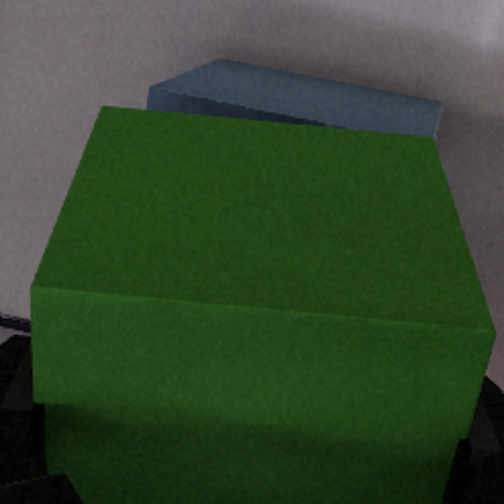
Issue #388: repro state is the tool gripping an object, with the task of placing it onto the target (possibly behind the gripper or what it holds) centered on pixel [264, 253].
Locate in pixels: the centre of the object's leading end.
(253, 257)
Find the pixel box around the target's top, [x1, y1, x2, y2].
[112, 84, 437, 414]
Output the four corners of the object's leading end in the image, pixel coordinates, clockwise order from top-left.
(101, 103), (434, 135), (381, 387), (98, 363)
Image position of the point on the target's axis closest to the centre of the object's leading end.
(251, 272)
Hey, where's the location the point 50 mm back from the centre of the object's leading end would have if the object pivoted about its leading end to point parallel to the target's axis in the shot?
(196, 337)
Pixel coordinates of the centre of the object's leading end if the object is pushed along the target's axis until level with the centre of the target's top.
(266, 240)
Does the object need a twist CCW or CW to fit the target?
It needs a 2.6° twist CW.
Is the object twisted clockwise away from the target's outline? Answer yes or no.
No
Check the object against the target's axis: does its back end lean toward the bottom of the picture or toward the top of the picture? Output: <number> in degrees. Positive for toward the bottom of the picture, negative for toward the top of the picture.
14.5
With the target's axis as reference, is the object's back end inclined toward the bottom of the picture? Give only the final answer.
Yes
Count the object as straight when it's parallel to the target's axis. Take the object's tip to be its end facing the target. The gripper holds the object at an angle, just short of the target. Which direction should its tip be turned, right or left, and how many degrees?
Right, 10.4 degrees
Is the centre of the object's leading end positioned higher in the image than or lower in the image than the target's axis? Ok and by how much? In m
Higher, 0.0035 m
